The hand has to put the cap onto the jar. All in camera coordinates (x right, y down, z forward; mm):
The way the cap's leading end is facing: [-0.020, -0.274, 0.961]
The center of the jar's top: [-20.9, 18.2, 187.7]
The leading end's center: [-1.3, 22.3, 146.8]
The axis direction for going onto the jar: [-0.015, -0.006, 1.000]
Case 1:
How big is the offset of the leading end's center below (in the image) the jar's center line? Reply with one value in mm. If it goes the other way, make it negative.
4

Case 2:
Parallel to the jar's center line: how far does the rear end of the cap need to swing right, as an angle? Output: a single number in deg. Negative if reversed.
0

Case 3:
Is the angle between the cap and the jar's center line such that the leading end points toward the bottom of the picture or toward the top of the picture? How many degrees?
up, 16°

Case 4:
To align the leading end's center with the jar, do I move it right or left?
left
